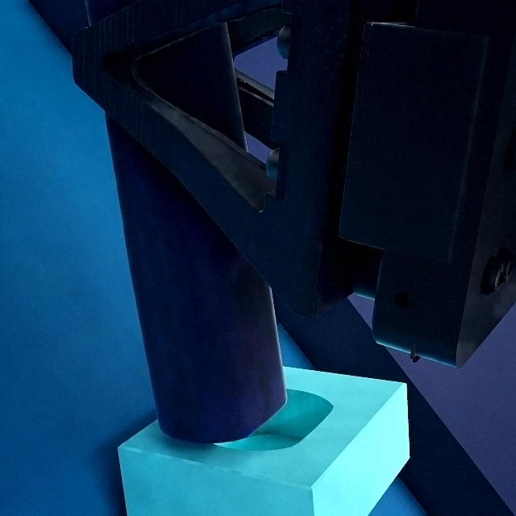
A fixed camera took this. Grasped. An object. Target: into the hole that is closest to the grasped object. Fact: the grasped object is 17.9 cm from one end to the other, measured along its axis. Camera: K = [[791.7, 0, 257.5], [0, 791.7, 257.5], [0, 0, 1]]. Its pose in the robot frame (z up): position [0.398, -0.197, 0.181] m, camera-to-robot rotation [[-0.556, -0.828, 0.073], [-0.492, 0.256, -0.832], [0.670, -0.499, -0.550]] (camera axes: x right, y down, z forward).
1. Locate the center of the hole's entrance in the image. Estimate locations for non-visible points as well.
[264, 416]
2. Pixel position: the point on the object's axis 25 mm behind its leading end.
[209, 325]
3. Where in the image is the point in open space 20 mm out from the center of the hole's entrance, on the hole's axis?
[258, 347]
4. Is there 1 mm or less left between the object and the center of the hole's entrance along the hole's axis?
no
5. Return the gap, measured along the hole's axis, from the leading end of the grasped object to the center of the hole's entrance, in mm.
5
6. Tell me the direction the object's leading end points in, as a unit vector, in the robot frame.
[-0.87, 0.00, -0.50]
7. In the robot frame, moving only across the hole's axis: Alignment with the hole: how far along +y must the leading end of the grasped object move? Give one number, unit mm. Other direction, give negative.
-12
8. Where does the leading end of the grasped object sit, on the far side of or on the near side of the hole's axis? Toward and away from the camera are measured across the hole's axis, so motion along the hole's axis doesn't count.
near side
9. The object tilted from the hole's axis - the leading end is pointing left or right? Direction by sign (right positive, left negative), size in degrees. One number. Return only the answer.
3
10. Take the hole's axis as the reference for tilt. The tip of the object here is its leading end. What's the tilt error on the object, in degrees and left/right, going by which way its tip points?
3° right
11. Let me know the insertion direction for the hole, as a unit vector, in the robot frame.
[-0.83, 0.00, -0.56]
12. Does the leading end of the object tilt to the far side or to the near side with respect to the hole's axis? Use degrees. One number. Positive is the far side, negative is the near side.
-2
